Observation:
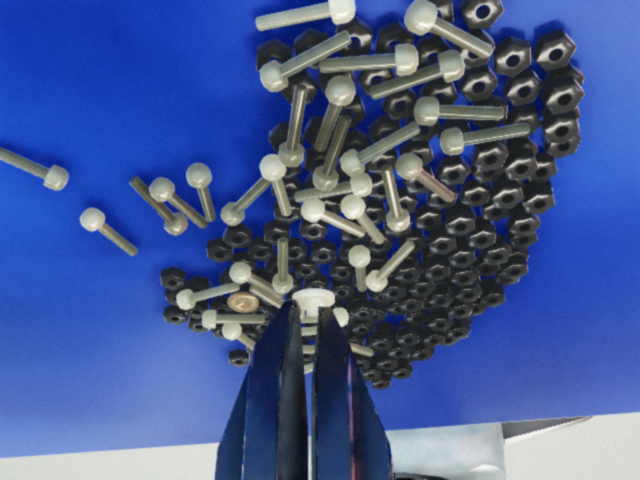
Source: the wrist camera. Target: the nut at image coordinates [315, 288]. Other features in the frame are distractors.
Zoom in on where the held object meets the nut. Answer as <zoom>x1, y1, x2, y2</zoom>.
<zoom>190, 170, 410, 390</zoom>
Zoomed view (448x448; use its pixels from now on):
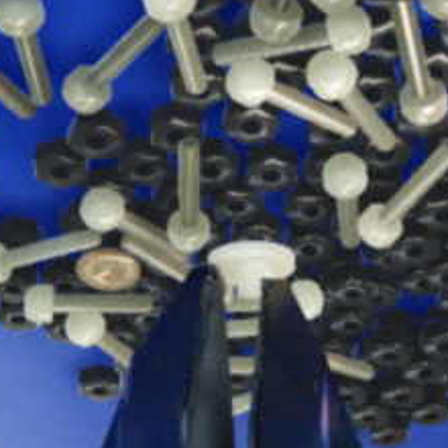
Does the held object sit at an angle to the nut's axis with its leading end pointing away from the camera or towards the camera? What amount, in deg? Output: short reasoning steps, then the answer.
Leading end at [250, 257]
10 mm back along its center line: [252, 330]
If it were straight, that would be at [250, 321]
The difference has a component of 11.0 px away from the camera
At about 4.34 px/mm, that's 11.0 / 4.34 = 2.5 mm
Its rear end leans asin(2.5 / 10) = 14° that way, so its leading end points towards the camera
=> Towards, 14 deg
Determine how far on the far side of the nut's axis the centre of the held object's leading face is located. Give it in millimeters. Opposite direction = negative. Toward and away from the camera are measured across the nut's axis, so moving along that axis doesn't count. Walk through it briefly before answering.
Leading end at [250, 257], nut at [255, 240]
Gap along the axis ≈ 16.7 mm
Pushed straight on, it lands at [251, 163]
Its miss has a component of 77.2 px towards the camera
Scale that way ≈ 4.27 px/mm
Offset = 77.2 / 4.27 = 18.1 mm
=> -18.1
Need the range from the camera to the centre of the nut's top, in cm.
17.8 cm
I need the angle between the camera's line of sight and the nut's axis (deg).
53 deg
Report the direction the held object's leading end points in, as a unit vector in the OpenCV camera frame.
[-0.03, -0.89, 0.46]
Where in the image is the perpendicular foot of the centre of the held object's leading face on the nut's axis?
[255, 332]
